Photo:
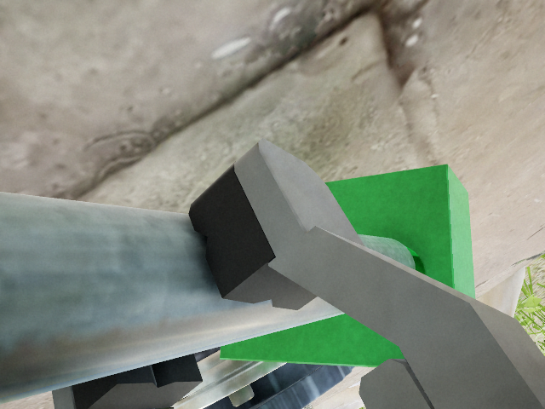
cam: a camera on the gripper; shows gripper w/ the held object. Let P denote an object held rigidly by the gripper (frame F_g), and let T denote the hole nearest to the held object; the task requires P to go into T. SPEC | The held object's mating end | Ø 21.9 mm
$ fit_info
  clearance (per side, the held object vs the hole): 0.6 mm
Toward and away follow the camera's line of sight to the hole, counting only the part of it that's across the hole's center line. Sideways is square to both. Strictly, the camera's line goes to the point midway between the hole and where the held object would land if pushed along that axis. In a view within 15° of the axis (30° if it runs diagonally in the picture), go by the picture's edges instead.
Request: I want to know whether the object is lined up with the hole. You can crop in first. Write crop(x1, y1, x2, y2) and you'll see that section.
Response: crop(310, 210, 460, 360)
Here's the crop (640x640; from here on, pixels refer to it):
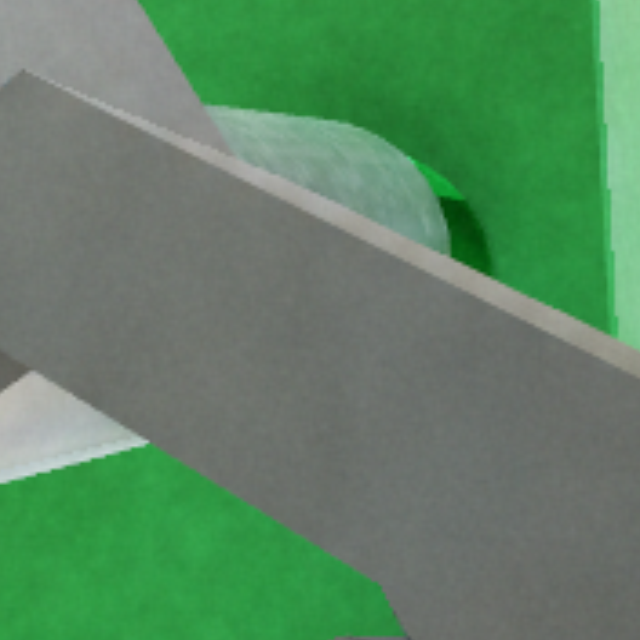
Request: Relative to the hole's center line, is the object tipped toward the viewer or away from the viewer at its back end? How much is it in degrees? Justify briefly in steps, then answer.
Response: Leading end at (317, 253)
10 mm back along its center line: (279, 256)
If it were straight, that would be at (272, 231)
The difference has a component of 15.8 px toward the viewer
At about 12.34 px/mm, that's 15.8 / 12.34 = 1.3 mm
Its back end leans asin(1.3 / 10) = 7° that way, so its leading end points away from the viewer
=> 7° toward
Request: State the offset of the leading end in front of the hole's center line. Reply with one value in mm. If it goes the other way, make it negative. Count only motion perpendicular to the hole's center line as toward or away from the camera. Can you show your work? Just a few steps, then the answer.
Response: Leading end at (317, 253), hole at (352, 284)
Gap along the axis ≈ 6.0 mm
Pushed straight in, it lands at (342, 265)
Its miss has a component of 17.2 px away from the viewer
Scale that way ≈ 11.72 px/mm
Offset = 17.2 / 11.72 = 1.5 mm
=> -1.5
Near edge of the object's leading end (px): (442, 310)
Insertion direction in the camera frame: [0.52, 0.27, 0.81]
